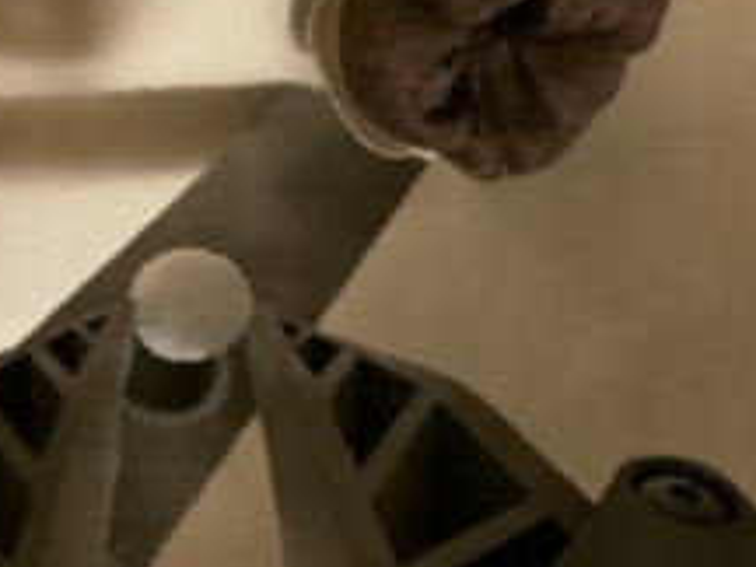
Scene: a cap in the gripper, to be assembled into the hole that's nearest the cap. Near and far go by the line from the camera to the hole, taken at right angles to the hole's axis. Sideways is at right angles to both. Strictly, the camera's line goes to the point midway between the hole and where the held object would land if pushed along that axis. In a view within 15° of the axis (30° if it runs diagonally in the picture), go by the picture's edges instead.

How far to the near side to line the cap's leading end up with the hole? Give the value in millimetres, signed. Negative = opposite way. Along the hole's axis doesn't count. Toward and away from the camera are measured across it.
0
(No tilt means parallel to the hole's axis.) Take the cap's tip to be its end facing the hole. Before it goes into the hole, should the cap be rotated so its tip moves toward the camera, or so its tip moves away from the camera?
It should be rotated so its tip moves toward the camera.
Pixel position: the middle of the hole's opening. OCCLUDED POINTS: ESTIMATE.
[158, 357]
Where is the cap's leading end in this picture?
[181, 304]
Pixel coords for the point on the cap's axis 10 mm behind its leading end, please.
[199, 302]
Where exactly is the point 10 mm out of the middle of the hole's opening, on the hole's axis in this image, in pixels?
[178, 318]
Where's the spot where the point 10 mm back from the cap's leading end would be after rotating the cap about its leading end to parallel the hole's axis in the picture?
[204, 260]
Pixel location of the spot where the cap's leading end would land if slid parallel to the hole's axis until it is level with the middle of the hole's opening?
[157, 354]
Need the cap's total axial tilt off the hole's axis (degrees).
35 degrees
